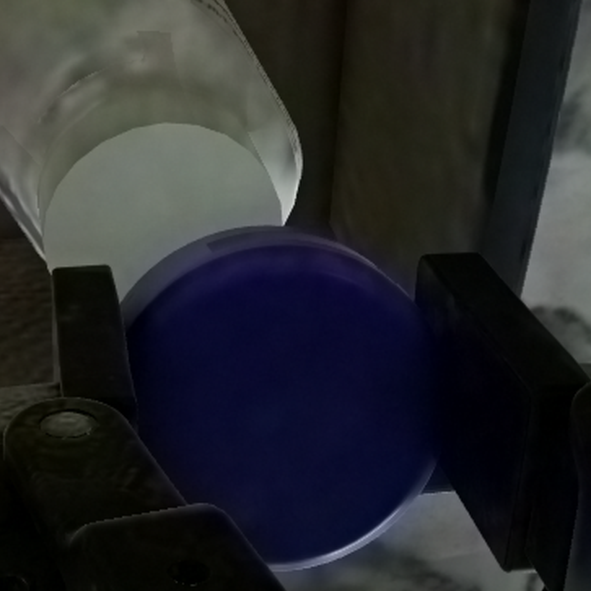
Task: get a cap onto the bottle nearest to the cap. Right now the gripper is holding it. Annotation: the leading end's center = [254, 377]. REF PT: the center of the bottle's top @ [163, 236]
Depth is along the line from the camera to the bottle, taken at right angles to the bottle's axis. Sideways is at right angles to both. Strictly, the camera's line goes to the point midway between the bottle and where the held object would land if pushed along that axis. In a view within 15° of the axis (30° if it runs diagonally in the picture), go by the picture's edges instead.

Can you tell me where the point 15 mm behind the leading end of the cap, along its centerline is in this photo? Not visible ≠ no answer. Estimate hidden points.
[276, 413]

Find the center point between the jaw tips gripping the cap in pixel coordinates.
[257, 327]

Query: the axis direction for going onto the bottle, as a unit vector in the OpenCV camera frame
[-0.02, -0.48, 0.88]

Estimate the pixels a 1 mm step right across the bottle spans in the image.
6.7

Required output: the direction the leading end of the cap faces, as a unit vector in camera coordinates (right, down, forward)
[0.00, -0.26, 0.97]

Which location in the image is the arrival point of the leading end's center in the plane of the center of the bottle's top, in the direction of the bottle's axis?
[204, 242]

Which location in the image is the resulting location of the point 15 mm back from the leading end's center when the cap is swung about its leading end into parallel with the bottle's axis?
[278, 441]

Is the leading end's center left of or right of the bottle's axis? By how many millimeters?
Right, 5.6 mm

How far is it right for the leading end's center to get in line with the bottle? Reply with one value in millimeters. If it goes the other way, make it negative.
-5.6

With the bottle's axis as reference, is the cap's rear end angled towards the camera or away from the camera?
Towards

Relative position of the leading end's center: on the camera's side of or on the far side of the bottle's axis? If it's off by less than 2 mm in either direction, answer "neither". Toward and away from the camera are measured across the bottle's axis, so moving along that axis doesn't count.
Far side

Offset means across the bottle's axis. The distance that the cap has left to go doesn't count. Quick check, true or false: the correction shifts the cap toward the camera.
True
